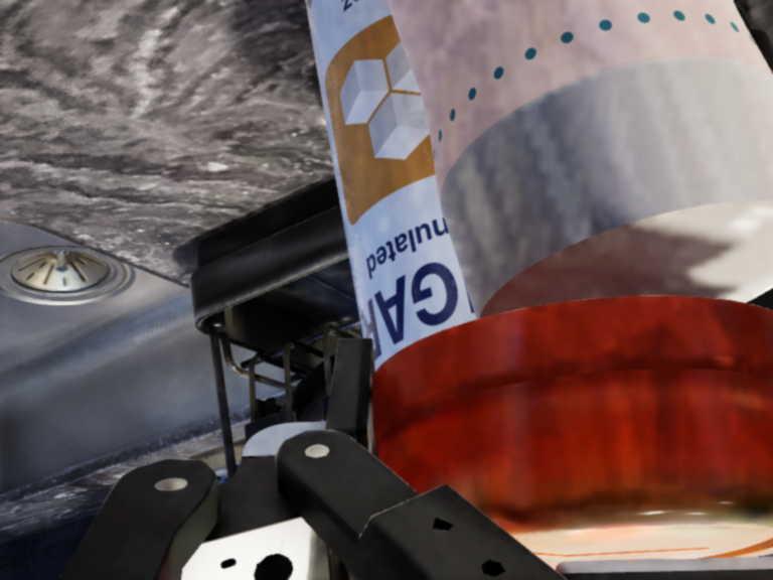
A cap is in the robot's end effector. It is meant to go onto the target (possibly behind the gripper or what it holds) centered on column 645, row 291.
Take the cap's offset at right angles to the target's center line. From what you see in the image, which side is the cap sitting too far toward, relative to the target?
The left

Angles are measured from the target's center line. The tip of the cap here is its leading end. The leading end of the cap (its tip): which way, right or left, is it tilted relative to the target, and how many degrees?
Right, 6.8°

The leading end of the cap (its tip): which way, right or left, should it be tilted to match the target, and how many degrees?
Left, 6.8°

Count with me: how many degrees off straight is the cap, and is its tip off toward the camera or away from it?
3.5 degrees, away from the camera.

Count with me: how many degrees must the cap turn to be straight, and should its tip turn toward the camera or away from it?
3.5 degrees, toward the camera.
